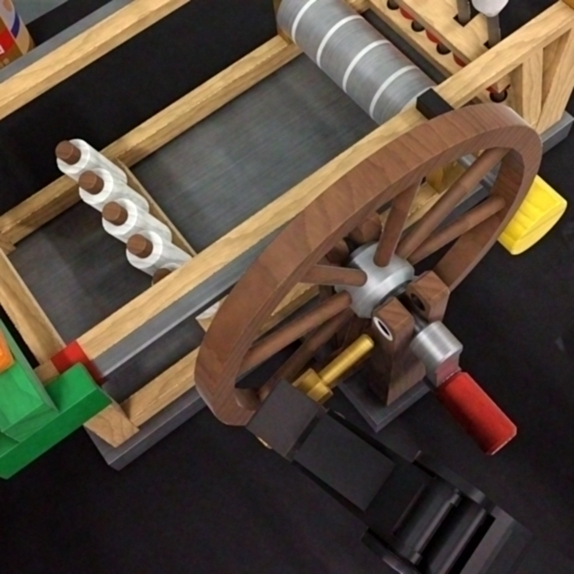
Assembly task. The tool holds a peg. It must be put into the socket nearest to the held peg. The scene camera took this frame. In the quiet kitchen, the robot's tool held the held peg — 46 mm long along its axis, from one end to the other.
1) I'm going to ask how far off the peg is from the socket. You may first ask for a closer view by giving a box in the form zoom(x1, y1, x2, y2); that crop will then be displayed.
zoom(260, 290, 390, 420)
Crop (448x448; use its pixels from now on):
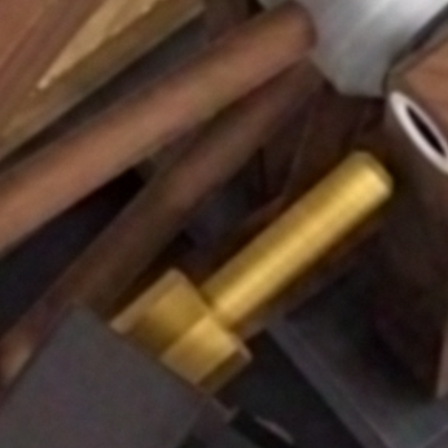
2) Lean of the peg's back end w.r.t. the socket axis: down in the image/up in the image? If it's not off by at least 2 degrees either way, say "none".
down
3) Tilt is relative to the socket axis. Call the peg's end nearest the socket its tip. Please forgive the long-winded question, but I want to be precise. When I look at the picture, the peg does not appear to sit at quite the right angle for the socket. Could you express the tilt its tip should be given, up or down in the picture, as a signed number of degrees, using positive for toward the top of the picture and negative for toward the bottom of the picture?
-4°
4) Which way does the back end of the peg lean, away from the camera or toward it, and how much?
Away from the camera, 9 degrees.
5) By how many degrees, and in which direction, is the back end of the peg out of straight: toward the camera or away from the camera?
9°, away from the camera
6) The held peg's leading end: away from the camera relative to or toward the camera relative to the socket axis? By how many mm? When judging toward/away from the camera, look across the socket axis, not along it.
0.0 mm
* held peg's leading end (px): (380, 166)
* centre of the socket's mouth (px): (424, 132)
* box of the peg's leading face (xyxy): [361, 145, 398, 187]
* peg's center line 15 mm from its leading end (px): (255, 276)
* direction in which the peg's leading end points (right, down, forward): [0.75, -0.66, 0.00]
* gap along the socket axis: 5.1 mm
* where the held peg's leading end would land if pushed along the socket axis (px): (424, 132)
